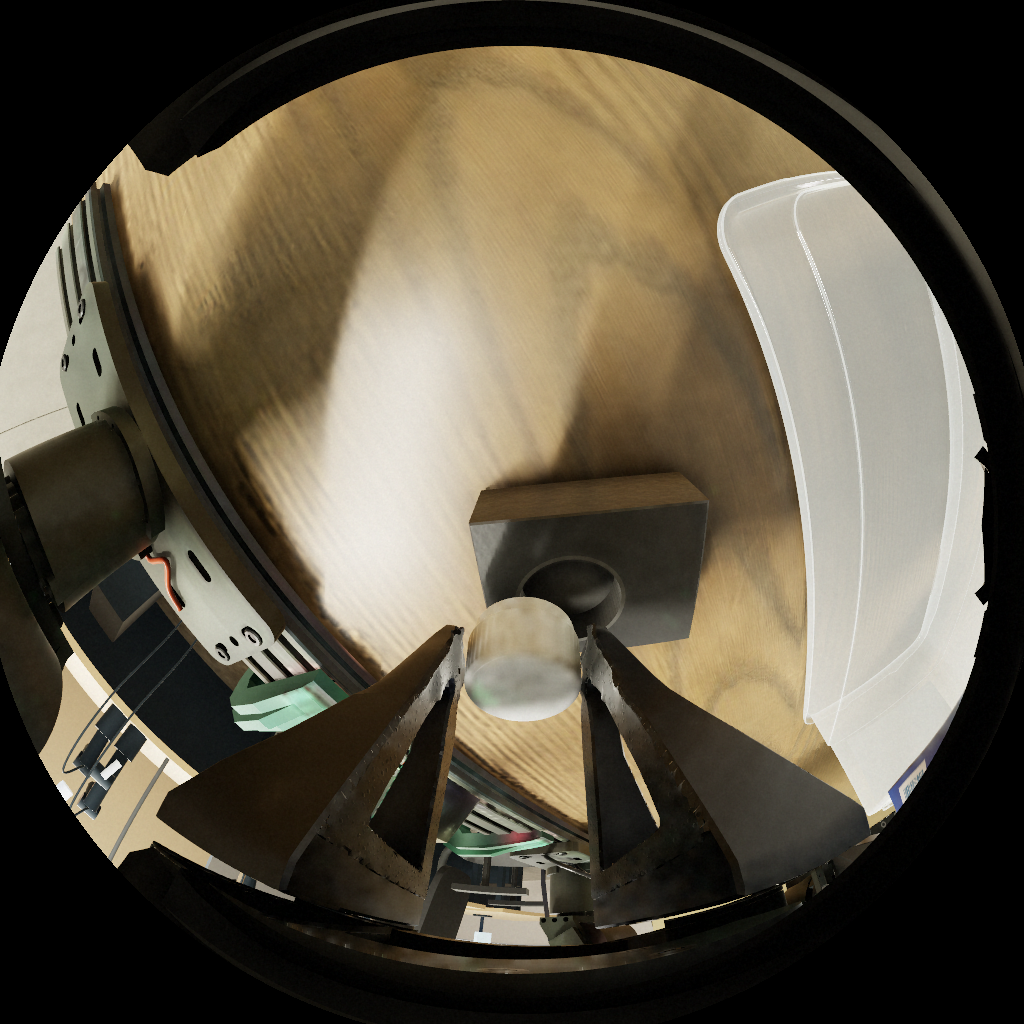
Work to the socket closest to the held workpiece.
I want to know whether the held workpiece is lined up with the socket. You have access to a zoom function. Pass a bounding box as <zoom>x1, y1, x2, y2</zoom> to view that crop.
<zoom>380, 500, 650, 770</zoom>
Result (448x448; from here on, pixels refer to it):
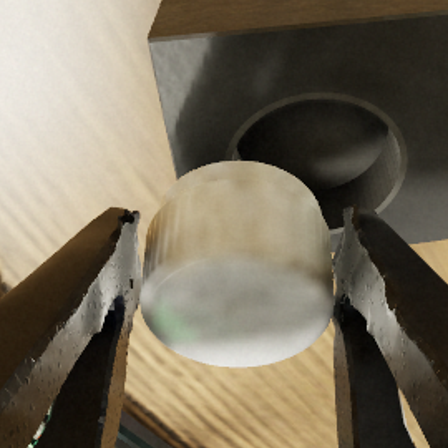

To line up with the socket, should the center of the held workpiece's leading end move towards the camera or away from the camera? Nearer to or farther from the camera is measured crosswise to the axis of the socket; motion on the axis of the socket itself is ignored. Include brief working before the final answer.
Leading end at (238, 224), socket at (316, 171)
Gap along the axis ≈ 10.1 mm
Pushed straight in, it lands at (240, 188)
Its miss has a component of 14.7 px away from the camera
Scale that way ≈ 4.13 px/mm
Offset = 14.7 / 4.13 = 3.6 mm
Answer: Towards

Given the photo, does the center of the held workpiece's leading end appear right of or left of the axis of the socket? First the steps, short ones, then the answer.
Leading end at (238, 224), socket at (316, 171)
Gap along the axis ≈ 10.1 mm
Pushed straight in, it lands at (240, 188)
Its miss has a component of 76.1 px left
Scale that way ≈ 5.39 px/mm
Offset = 76.1 / 5.39 = 14.1 mm
Answer: Left
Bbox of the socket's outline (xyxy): [231, 99, 400, 231]
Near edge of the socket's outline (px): (317, 98)
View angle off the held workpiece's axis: 42 deg
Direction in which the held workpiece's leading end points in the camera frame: [0.04, -0.39, 0.92]
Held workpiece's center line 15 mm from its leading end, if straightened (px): (235, 289)
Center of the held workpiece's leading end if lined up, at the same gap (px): (320, 207)
